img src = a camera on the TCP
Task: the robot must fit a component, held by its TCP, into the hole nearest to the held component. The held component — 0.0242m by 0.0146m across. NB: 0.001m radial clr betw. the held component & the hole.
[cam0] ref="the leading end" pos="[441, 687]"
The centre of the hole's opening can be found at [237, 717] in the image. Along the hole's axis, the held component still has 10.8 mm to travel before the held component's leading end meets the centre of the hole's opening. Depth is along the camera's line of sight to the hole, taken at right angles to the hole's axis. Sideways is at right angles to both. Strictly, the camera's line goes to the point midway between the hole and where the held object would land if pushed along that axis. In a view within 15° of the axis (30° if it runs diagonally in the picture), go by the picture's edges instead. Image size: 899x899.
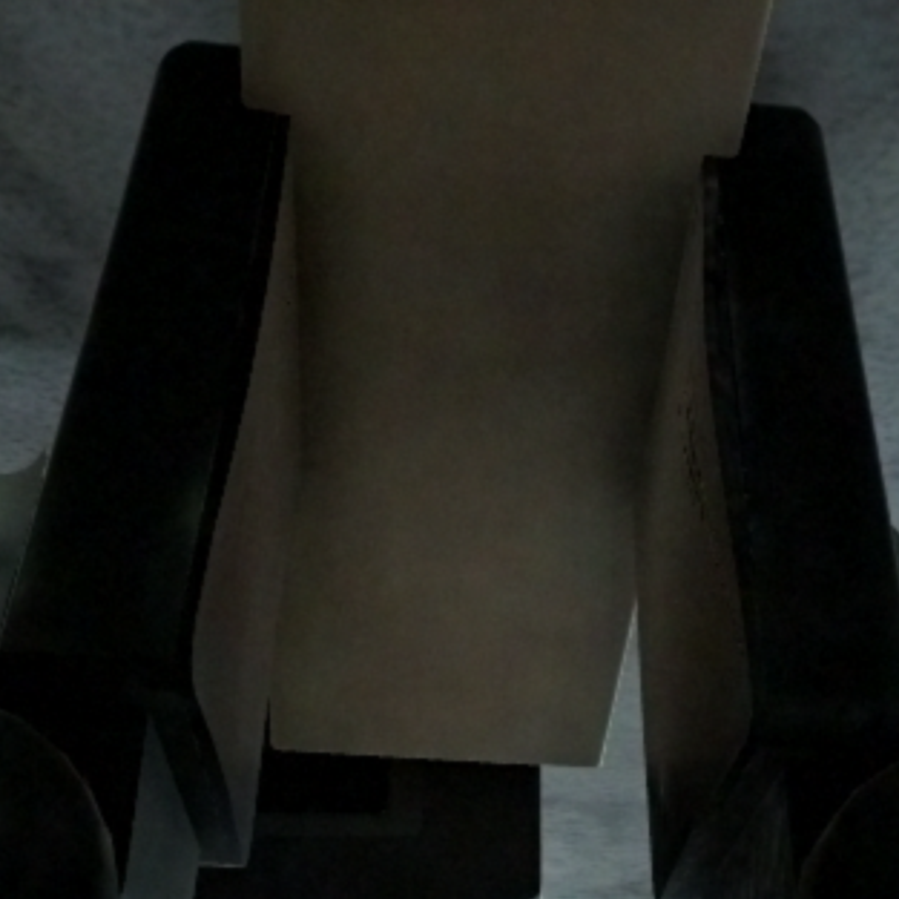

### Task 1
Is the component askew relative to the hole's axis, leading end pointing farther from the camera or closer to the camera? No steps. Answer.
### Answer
closer

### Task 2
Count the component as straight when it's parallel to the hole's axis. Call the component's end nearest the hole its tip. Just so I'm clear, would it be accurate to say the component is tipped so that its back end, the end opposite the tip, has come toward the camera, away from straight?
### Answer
No

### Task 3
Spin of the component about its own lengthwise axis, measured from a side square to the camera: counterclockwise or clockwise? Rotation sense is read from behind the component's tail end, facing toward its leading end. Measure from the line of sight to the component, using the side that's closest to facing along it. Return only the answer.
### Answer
counterclockwise

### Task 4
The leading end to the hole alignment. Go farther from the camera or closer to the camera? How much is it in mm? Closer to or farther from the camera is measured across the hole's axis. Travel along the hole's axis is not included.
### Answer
farther, 9.2 mm

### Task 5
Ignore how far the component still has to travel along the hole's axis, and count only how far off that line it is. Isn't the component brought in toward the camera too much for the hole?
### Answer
Yes
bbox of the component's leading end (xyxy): [270, 610, 601, 771]
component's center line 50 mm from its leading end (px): [498, 37]
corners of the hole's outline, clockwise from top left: [97, 627], [395, 626], [387, 813], [69, 814]
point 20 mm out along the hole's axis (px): [177, 628]
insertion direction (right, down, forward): [0.01, 0.42, 0.91]
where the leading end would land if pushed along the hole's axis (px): [450, 730]
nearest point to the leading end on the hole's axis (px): [207, 673]
